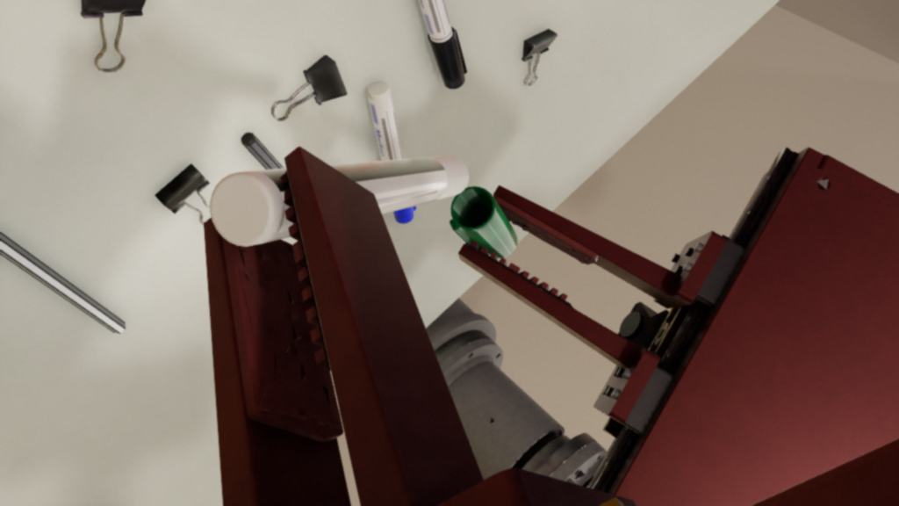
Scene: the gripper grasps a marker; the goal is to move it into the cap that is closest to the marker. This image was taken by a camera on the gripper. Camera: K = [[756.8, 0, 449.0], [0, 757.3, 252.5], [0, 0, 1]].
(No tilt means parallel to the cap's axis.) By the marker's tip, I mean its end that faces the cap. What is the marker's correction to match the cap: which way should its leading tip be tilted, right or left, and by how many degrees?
Left, 2.5 degrees
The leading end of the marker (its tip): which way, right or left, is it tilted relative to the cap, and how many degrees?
Right, 2.5°
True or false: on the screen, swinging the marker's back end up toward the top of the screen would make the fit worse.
False
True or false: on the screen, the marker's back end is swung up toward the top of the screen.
False
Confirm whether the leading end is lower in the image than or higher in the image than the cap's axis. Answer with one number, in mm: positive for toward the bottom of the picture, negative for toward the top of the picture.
-6
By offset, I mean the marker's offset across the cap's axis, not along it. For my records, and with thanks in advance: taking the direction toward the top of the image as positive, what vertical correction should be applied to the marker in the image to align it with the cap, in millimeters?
-6 mm
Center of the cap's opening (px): (472, 207)
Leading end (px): (450, 176)
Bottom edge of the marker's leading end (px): (453, 196)
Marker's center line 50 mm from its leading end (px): (393, 185)
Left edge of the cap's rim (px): (452, 209)
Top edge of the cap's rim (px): (472, 188)
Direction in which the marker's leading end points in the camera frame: [0.31, -0.15, 0.94]
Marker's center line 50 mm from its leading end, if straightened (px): (397, 111)
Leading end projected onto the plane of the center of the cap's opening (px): (463, 191)
